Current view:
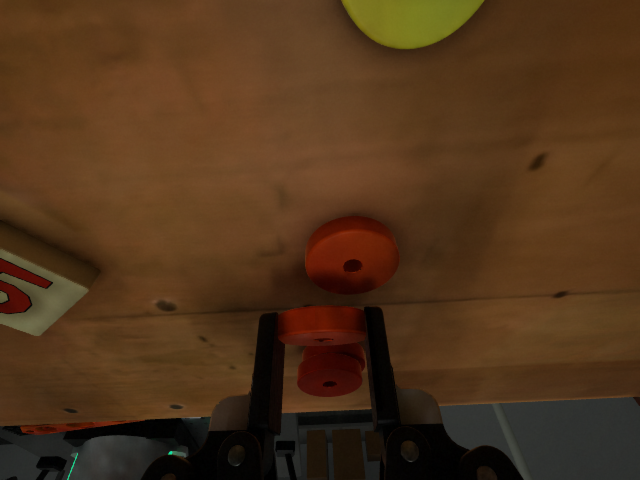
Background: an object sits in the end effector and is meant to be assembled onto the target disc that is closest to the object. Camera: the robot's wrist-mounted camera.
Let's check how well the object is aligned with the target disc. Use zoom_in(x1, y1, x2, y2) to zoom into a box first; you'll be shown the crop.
zoom_in(200, 180, 440, 420)
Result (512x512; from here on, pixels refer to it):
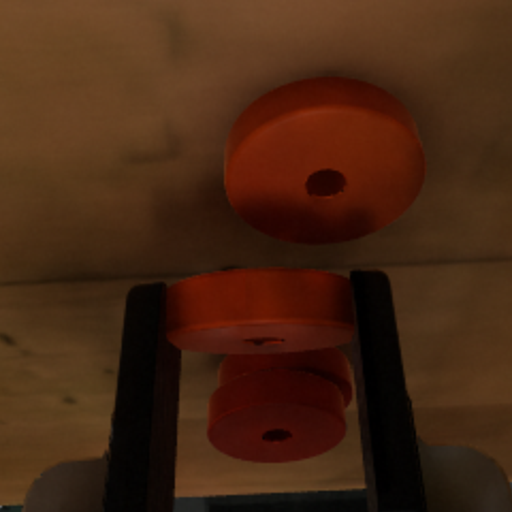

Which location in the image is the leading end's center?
(260, 290)

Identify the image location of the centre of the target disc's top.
(325, 184)

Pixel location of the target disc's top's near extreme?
(323, 107)

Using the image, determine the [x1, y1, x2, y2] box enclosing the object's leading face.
[163, 266, 357, 309]

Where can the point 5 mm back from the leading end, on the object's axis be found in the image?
(261, 317)

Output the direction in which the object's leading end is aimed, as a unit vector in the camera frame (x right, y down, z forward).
[-0.03, -0.90, 0.44]

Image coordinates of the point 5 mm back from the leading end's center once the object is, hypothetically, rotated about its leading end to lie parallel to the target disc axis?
(261, 313)

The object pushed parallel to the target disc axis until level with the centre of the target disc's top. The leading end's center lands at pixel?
(258, 237)

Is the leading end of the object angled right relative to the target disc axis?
yes

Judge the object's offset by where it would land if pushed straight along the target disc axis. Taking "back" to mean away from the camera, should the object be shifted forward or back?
forward

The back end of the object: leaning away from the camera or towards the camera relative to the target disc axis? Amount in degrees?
away, 22°

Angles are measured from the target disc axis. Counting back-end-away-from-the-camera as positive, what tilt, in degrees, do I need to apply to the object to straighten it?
-22 degrees

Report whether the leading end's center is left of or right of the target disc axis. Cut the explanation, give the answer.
left
